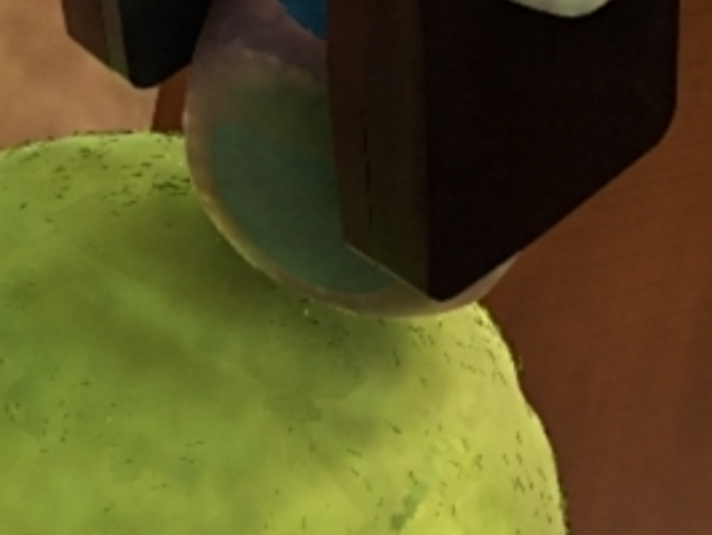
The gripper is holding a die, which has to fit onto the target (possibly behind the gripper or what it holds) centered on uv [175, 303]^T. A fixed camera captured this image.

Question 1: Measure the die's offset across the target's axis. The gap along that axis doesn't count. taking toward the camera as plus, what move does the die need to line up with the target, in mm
+6 mm
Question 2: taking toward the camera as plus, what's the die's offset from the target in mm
-6 mm
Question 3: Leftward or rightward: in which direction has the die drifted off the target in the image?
Rightward
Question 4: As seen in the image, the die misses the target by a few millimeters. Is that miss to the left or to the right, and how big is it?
To the right, 12 mm
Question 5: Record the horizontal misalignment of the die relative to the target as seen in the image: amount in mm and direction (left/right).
12 mm right
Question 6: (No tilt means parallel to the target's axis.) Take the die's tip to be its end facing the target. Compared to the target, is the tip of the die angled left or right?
Right.
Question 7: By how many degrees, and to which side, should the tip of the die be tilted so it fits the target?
11° to the left
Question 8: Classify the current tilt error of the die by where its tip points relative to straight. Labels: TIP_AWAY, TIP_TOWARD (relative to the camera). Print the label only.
TIP_TOWARD
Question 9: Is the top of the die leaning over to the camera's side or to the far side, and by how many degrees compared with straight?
To the far side, 5 degrees.
